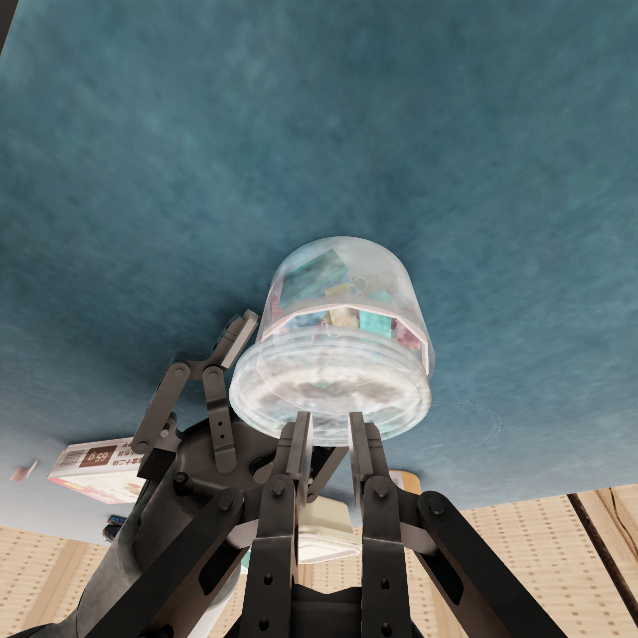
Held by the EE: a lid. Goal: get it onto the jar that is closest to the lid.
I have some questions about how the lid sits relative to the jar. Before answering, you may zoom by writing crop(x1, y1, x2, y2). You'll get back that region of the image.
crop(140, 140, 520, 520)
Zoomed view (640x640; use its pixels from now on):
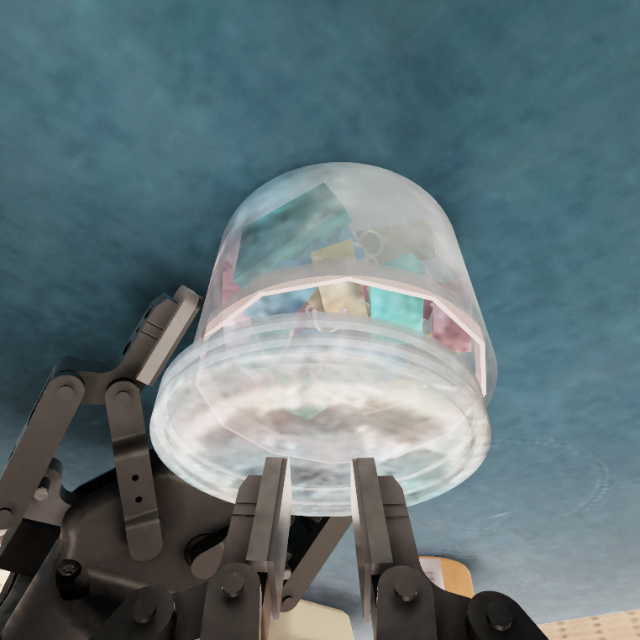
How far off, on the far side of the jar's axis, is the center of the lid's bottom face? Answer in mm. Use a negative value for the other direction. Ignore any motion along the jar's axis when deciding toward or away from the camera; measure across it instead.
6.9
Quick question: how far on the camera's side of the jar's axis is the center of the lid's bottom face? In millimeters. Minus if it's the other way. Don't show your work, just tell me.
-6.9
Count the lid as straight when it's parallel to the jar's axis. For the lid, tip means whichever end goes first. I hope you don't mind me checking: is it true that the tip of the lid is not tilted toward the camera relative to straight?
No
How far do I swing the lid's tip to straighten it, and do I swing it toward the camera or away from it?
4°, away from the camera
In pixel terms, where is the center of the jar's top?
x=341, y=388
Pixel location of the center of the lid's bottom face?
x=318, y=418
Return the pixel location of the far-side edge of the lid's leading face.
x=320, y=485
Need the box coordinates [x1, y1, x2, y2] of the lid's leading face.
[158, 311, 482, 485]
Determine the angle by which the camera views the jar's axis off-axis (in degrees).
52°
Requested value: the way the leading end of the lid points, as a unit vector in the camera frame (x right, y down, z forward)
[0.03, -0.72, 0.69]
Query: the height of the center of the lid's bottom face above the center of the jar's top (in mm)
6.9 mm
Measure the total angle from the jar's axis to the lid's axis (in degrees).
4°
